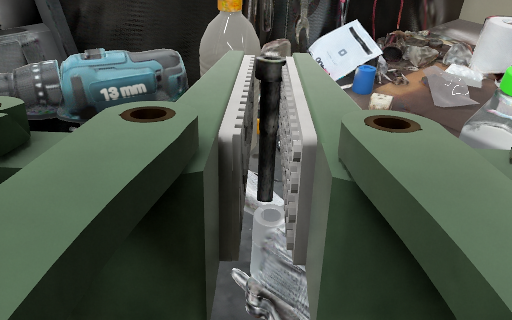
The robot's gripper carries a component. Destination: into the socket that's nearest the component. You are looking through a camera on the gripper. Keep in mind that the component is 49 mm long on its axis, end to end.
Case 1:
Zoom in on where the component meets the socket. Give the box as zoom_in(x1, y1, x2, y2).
zoom_in(190, 100, 340, 250)
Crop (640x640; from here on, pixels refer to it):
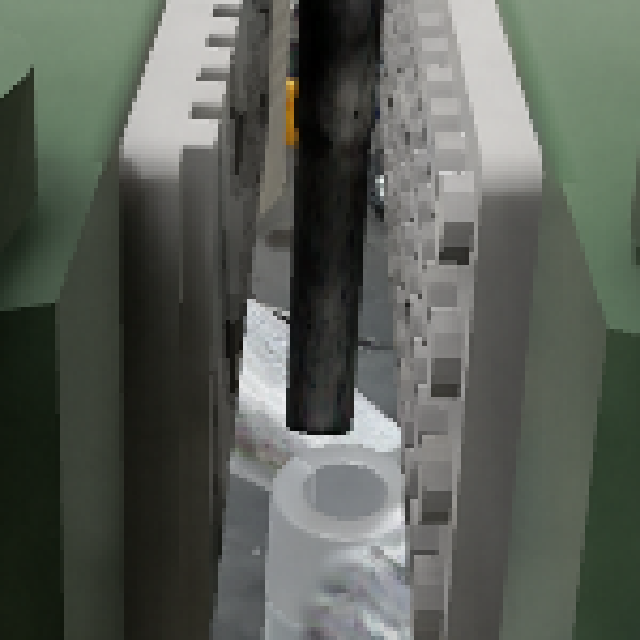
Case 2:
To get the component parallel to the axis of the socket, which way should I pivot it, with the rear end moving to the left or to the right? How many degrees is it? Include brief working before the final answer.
Leading end at [318, 429]
30 mm back along its center line: [336, 86]
If it were straight, that would be at [341, 99]
The difference has a component of 6.1 px to the left
At about 14.18 px/mm, that's 6.1 / 14.18 = 0.4 mm
Its rear end leans asin(0.4 / 30) = 1° that way, so its leading end points to the right
Answer: 1° right
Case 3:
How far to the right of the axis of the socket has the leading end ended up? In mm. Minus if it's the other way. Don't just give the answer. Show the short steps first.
Leading end at [318, 429], socket at [345, 489]
Gap along the axis ≈ 3.6 mm
Pushed straight in, it lands at [316, 464]
Its miss has a component of 31.1 px to the left
Scale that way ≈ 12.5 px/mm
Offset = 31.1 / 12.5 = 2.5 mm
Answer: -2.5
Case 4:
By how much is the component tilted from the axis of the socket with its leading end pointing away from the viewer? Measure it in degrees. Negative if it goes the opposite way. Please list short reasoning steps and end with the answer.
If it were straight, the component would be seen about 50° from end-on
It's seen about 54° from end-on
Its rear end leans 54 - 50 = 4° away from the viewer, so its leading end points toward the viewer
Answer: -4
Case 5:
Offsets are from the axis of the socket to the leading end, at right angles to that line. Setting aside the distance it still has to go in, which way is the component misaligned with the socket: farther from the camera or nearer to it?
Farther
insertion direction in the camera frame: [-0.04, 0.83, 0.56]
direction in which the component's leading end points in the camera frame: [-0.03, 0.86, 0.51]
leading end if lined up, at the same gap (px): [348, 454]
